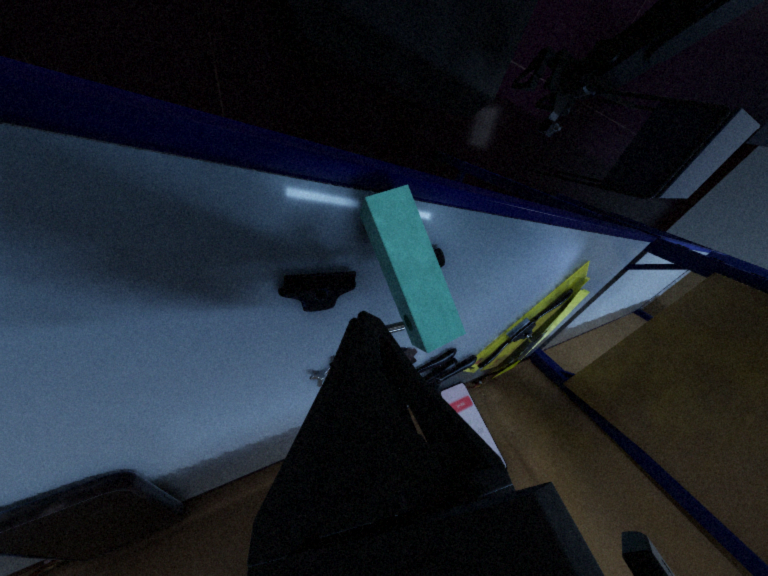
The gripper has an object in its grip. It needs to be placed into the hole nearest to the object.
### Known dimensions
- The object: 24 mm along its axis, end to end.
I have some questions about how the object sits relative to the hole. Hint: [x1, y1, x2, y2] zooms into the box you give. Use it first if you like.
[330, 290, 430, 390]
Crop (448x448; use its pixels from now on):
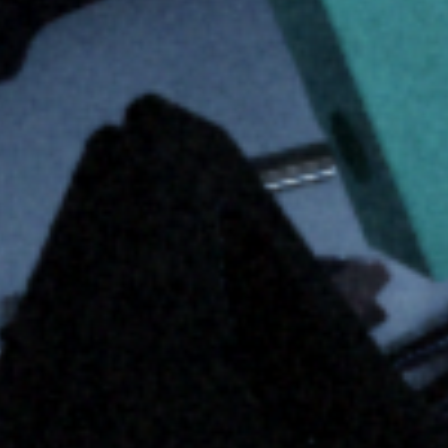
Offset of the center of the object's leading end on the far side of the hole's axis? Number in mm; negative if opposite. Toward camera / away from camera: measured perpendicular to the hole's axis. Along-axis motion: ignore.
+2.1
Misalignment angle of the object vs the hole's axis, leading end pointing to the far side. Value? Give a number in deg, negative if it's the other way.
-0.6
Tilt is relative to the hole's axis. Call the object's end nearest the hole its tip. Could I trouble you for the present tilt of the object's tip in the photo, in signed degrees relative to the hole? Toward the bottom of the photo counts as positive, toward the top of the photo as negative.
+11.6°
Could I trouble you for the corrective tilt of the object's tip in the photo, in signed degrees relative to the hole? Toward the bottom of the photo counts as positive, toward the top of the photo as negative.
-11.6°
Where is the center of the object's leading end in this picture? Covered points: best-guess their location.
[331, 159]
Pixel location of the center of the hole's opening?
[349, 147]
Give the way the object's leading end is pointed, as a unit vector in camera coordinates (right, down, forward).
[0.96, -0.19, 0.19]
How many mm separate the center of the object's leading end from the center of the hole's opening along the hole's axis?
2.1 mm
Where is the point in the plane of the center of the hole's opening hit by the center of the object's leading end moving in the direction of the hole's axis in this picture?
[346, 152]
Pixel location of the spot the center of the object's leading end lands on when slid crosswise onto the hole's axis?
[334, 154]
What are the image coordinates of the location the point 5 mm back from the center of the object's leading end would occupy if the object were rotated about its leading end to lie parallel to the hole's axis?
[296, 175]
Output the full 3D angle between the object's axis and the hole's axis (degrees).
11.6°
